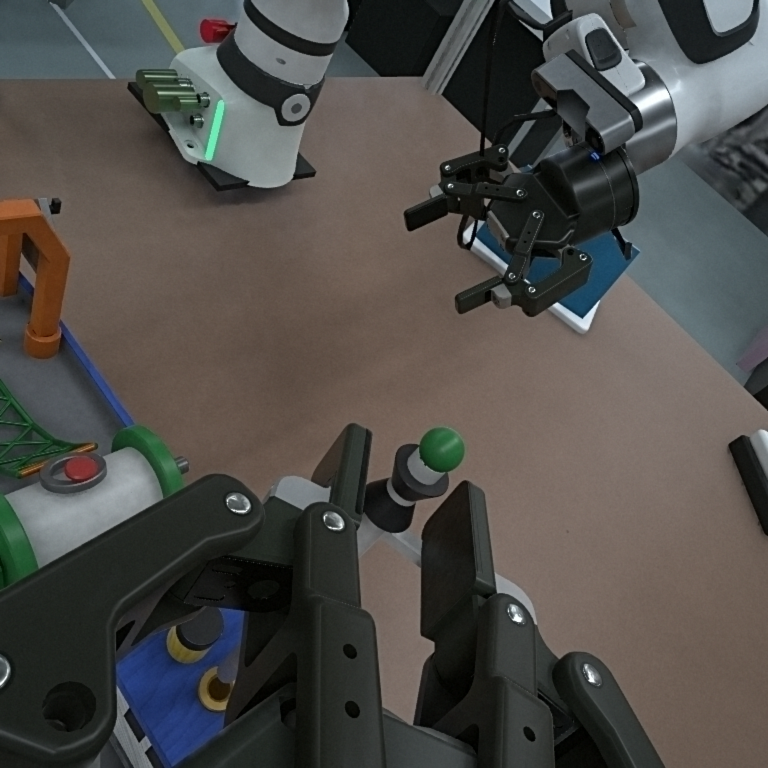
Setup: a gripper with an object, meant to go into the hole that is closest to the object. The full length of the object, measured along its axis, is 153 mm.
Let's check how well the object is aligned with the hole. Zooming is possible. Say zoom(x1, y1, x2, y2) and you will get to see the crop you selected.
zoom(150, 620, 250, 720)
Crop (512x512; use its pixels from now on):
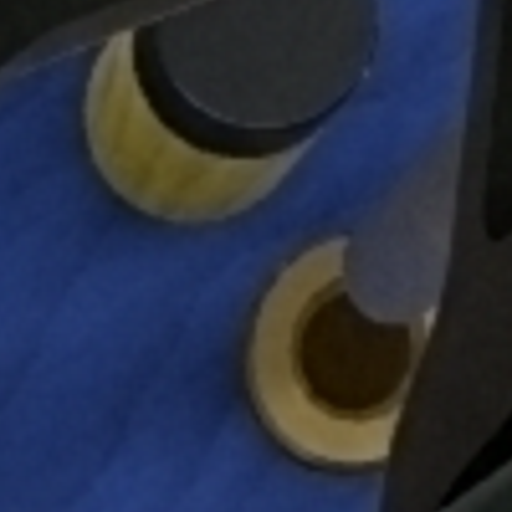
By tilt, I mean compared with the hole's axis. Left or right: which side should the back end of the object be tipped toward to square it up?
Left
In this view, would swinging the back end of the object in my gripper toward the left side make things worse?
No
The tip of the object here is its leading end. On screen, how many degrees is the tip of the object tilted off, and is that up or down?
4°, down
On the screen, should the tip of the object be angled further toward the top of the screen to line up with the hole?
Yes
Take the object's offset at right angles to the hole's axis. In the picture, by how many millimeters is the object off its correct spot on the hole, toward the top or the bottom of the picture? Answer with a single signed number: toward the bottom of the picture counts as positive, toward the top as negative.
-1.4 mm
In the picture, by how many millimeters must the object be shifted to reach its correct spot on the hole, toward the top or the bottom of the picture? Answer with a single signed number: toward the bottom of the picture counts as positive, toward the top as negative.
+1.4 mm
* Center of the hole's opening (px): (359, 346)
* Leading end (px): (385, 276)
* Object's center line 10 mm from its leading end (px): (435, 225)
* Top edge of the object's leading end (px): (392, 225)
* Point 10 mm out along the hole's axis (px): (397, 308)
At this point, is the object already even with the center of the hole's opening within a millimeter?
No
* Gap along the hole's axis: 12.4 mm
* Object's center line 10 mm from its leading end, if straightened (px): (425, 234)
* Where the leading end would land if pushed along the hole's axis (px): (339, 324)
